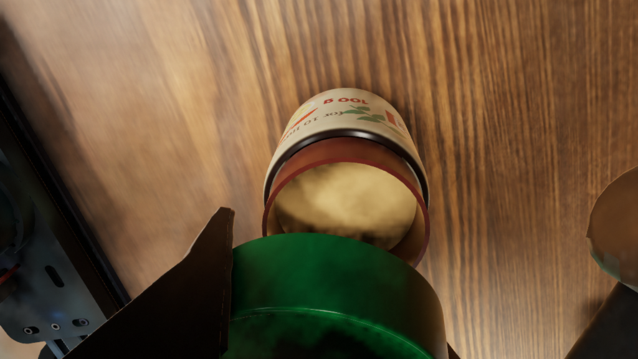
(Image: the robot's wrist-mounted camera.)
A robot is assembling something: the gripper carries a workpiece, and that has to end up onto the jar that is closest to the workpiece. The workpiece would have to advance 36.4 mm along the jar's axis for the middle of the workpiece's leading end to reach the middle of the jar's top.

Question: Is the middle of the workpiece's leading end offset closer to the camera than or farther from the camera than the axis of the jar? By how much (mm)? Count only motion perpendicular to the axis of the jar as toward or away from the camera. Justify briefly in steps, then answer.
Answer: Leading end at (318, 320), jar at (344, 234)
Gap along the axis ≈ 36.4 mm
Pushed straight on, it lands at (325, 244)
Its miss has a component of 10.9 px farther from the camera
Scale that way ≈ 2.34 px/mm
Offset = 10.9 / 2.34 = 4.7 mm
Answer: 4.7 mm farther
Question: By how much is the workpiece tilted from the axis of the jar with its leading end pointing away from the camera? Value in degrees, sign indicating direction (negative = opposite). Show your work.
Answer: If it were straight, the workpiece would be seen about 45° from end-on
It's seen about 56° from end-on
Its tail end leans 56 - 45 = 11° farther from the camera, so its leading end points closer to the camera
Answer: -11
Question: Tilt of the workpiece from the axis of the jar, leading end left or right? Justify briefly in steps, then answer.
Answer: Leading end at (318, 320)
10 mm back along its center line: (314, 353)
If it were straight, that would be at (316, 349)
The difference has a component of 1.8 px left
At about 3.88 px/mm, that's 1.8 / 3.88 = 0.5 mm
Its tail end leans asin(0.5 / 10) = 3° that way, so its leading end points right
Answer: Right
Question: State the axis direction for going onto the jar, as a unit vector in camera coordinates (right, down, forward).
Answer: [0.06, -0.44, 0.89]
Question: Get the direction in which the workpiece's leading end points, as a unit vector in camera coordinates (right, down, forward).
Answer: [0.11, -0.59, 0.80]
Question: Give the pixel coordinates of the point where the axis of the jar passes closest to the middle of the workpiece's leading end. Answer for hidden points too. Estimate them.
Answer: (343, 309)
